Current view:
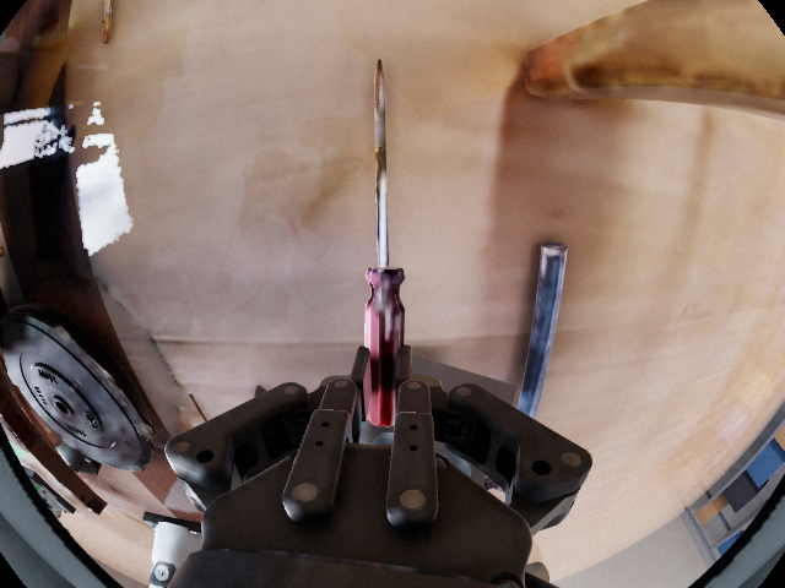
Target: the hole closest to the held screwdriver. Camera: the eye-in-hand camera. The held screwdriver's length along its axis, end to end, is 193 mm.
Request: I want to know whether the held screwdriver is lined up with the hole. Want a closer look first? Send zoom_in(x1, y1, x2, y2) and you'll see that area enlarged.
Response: zoom_in(270, 290, 480, 500)
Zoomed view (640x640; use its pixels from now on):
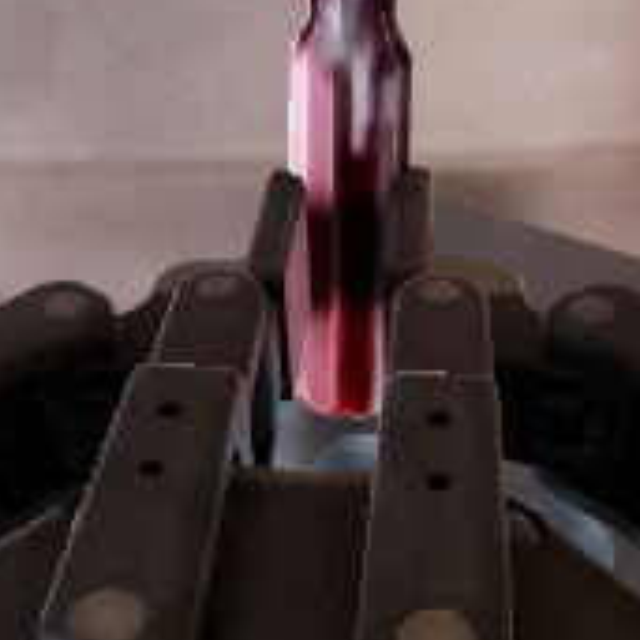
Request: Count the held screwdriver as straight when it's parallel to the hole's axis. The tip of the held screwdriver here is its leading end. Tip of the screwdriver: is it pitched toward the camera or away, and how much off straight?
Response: Toward, 18.9°
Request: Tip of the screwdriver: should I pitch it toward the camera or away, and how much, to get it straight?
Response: Away, 18.9°
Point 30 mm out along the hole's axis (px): [365, 380]
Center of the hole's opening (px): [369, 480]
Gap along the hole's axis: 14 mm
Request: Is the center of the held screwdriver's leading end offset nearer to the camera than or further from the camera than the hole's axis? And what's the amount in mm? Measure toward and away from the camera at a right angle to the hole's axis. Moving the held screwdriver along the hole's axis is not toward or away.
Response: 9 mm further
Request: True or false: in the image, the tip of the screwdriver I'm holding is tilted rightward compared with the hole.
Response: False
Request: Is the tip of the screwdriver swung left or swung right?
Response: It's swung left.
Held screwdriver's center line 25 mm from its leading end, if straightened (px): [342, 304]
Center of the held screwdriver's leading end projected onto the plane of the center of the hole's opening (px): [351, 443]
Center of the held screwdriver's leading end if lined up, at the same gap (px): [367, 435]
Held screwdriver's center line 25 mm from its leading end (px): [348, 276]
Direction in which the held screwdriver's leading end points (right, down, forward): [-0.01, 0.98, 0.18]
